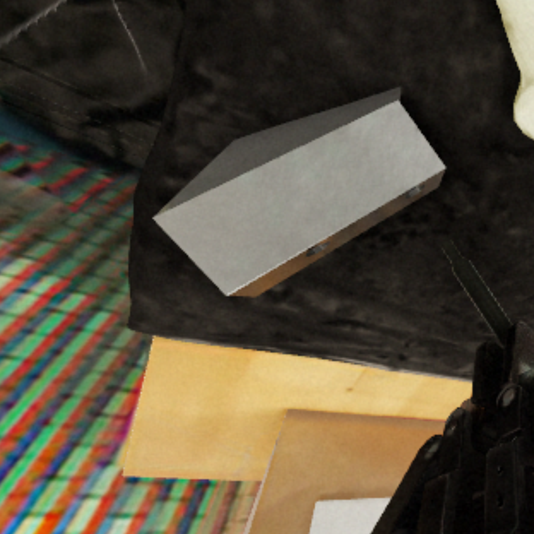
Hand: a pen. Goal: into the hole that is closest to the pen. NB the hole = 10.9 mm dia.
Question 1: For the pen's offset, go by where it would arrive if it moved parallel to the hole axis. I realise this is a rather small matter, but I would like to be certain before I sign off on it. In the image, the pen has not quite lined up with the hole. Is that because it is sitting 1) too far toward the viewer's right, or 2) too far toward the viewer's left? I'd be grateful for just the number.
2
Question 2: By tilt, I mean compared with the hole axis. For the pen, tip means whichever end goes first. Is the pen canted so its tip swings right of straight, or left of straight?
Right
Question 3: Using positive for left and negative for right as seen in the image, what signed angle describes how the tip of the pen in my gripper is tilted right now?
-3°
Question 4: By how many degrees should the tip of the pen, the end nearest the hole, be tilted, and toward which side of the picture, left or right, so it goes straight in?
3° to the left
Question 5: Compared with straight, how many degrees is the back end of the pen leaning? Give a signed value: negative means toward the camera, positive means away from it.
-8°
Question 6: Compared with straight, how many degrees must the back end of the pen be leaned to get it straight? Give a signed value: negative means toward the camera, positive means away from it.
+8°
